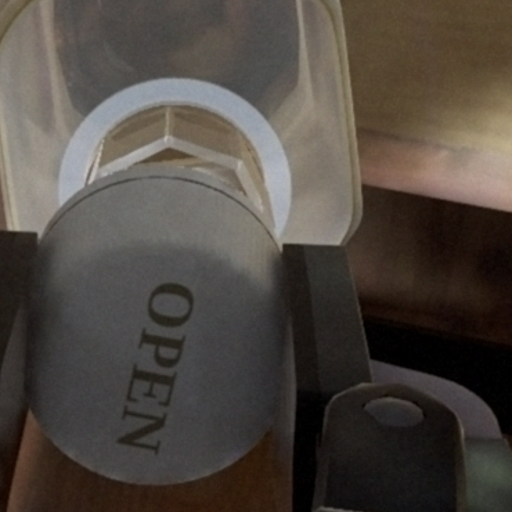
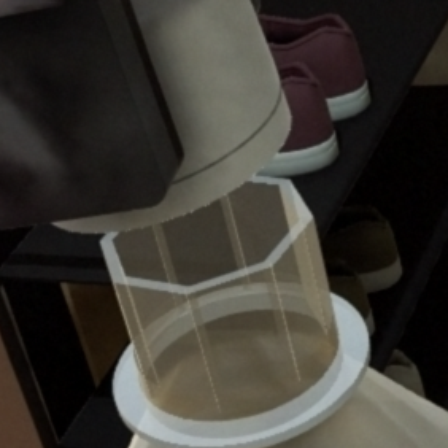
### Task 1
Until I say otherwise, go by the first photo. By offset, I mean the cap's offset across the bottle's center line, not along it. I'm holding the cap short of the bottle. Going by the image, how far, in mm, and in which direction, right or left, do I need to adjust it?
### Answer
1.6 mm, right
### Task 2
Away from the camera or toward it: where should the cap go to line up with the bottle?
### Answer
Toward it
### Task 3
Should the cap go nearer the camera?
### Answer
Yes
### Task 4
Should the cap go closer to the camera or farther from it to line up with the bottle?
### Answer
Closer
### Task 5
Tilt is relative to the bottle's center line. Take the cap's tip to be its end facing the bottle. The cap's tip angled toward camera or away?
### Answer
toward
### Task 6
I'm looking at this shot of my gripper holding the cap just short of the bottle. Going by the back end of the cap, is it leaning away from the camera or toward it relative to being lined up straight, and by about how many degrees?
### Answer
Away from the camera, 6°
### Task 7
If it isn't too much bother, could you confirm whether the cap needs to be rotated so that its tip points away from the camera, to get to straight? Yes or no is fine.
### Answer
Yes
